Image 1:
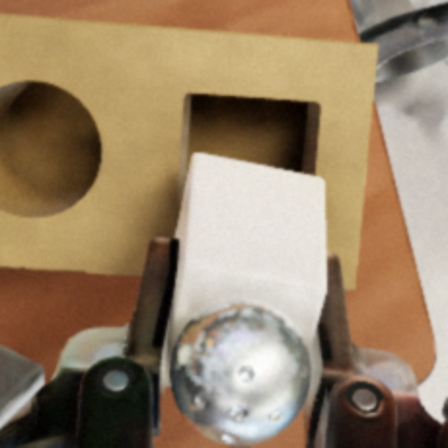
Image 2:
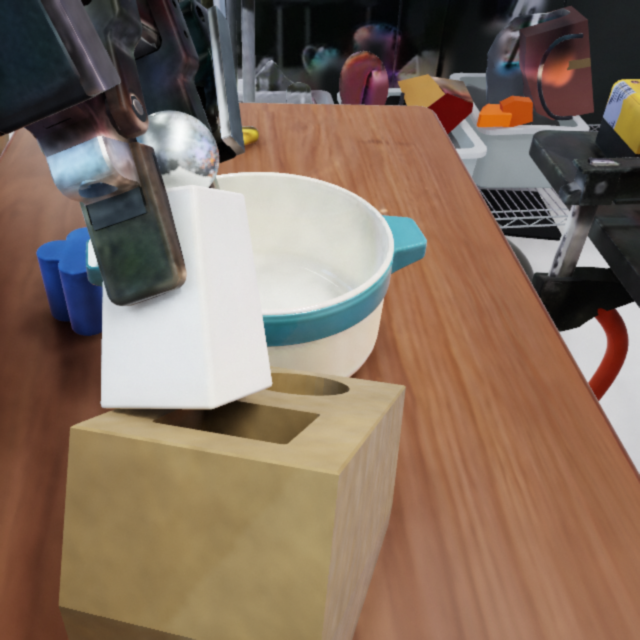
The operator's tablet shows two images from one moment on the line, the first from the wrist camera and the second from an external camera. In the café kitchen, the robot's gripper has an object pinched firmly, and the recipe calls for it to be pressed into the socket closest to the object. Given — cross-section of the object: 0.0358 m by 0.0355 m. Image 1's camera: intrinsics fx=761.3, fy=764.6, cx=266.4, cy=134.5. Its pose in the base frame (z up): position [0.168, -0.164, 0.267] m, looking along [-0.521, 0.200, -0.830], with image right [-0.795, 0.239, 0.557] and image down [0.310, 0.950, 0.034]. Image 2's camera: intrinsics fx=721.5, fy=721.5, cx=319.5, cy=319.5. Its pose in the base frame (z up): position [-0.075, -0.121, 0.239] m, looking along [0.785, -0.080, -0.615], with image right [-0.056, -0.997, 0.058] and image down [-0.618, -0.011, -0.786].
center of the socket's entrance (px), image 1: (247, 165)
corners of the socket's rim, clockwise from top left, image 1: (184, 91), (321, 102), (309, 237), (175, 228)
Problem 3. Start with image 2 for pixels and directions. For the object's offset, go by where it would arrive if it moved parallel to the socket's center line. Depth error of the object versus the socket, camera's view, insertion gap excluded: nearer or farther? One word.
farther
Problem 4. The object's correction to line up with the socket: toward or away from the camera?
Toward
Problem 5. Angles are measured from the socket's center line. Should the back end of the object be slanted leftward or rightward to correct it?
It should be slanted rightward.
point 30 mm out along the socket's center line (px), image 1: (249, 185)
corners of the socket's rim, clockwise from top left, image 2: (149, 421), (206, 396), (321, 414), (286, 445)
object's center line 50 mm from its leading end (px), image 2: (176, 220)
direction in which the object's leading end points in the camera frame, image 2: [0.07, 1.00, 0.06]
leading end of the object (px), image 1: (245, 224)
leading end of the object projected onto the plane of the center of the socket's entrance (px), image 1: (244, 222)
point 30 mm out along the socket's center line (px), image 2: (251, 311)
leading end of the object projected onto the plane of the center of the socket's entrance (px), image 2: (189, 409)
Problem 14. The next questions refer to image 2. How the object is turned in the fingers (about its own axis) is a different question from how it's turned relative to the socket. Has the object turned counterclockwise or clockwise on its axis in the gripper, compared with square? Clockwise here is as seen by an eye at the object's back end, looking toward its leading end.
clockwise
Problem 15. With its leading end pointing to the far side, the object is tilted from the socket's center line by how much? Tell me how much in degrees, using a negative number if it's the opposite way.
-4
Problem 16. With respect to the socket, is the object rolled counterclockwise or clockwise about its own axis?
clockwise
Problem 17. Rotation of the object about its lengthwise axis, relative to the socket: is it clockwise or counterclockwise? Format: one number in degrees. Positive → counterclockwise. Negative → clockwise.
-8
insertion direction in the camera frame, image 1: [-0.04, -0.11, 0.99]
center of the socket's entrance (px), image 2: (241, 417)
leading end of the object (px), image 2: (190, 397)
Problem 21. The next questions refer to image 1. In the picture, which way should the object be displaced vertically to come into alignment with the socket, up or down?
Up
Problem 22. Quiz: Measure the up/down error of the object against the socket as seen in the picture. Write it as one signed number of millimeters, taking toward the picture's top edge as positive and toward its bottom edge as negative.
-15.5 mm
